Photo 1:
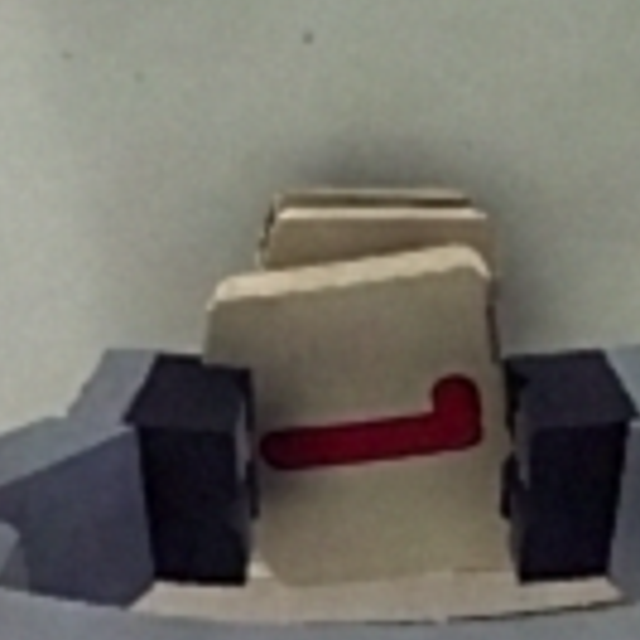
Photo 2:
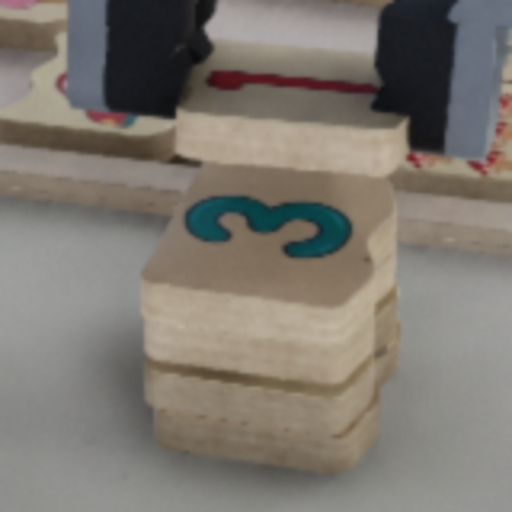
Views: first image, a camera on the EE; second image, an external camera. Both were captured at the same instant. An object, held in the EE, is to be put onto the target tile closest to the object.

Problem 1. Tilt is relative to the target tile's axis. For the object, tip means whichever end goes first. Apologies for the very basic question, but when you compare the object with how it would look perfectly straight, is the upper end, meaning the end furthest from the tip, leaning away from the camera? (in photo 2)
Yes
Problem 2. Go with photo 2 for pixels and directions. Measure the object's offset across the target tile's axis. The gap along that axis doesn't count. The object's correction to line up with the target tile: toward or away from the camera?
Toward
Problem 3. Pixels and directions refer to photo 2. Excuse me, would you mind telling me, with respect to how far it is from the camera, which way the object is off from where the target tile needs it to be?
Too far from the camera
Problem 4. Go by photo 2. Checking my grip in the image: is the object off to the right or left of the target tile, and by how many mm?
Right, 1.9 mm
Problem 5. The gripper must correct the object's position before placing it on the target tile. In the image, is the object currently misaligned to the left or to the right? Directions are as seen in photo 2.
To the right
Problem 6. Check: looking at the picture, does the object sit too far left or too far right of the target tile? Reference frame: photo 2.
Too far right
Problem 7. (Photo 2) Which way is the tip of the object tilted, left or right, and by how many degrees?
Left, 2 degrees
